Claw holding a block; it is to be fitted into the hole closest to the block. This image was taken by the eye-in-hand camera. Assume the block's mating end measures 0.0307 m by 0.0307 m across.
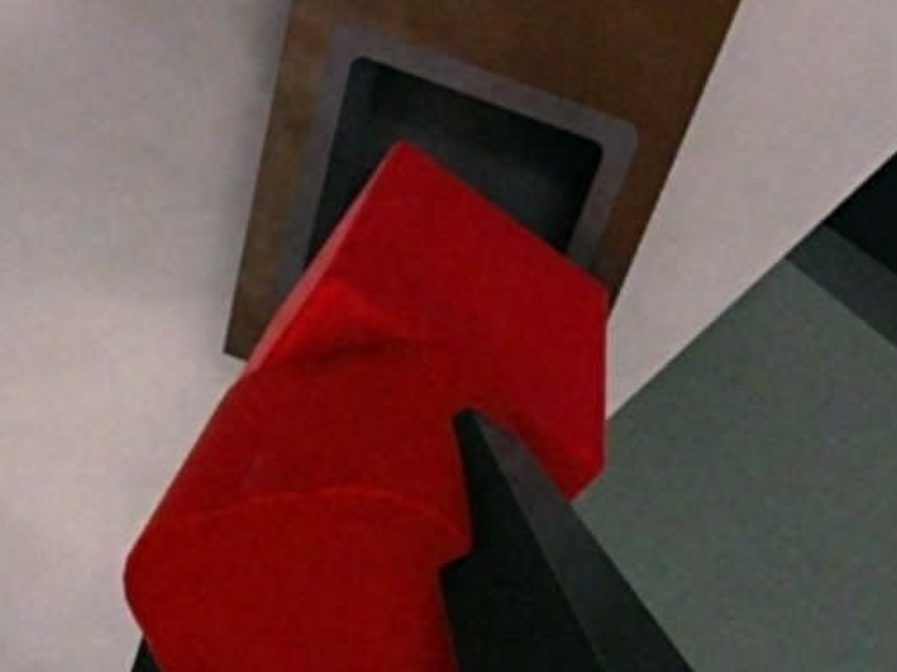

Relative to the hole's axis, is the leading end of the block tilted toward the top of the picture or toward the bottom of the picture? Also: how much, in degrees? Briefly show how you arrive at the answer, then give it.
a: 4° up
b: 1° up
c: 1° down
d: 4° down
Leading end at [434, 308]
50 mm back along its center line: [350, 575]
If it were straight, that would be at [289, 530]
The difference has a component of 38.9 px toward the bottom of the picture
At about 9.88 px/mm, that's 38.9 / 9.88 = 3.9 mm
Its tail end leans asin(3.9 / 50) = 4° that way, so its leading end points toward the top of the picture
Answer: a
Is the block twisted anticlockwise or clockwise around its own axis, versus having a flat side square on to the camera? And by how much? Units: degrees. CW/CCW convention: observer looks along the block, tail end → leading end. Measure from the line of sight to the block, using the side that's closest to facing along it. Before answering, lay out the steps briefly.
Across its leading end, its midline runs from [330, 235] to [533, 376]
Square to the camera, that would run from [315, 269] to [552, 346]
So it's rolled about 19° clockwise
Answer: clockwise, 19°
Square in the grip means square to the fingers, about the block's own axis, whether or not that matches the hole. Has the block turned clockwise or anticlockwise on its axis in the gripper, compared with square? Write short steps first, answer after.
Across its leading end, its midline runs from [330, 235] to [533, 376]
Square in the fingers, that would run from [362, 206] to [500, 401]
So it's rolled about 21° anticlockwise
Answer: anticlockwise
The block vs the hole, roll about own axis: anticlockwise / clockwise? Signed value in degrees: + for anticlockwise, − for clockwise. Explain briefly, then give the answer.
Across its leading end, its midline runs from [330, 235] to [533, 376]
Matched to the hole, that would run from [315, 270] to [552, 345]
So it's rolled about 19° clockwise
Answer: -19
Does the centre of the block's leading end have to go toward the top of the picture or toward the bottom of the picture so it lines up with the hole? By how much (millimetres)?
up, 9.2 mm
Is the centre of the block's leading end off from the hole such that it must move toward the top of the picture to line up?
yes
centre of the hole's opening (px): [441, 222]
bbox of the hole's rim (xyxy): [298, 52, 606, 373]
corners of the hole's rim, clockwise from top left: [353, 52], [606, 145], [520, 373], [298, 289]
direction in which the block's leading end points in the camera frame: [0.13, -0.55, 0.83]
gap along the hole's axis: 5.5 mm
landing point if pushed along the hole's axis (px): [445, 292]
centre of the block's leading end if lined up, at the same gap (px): [431, 235]
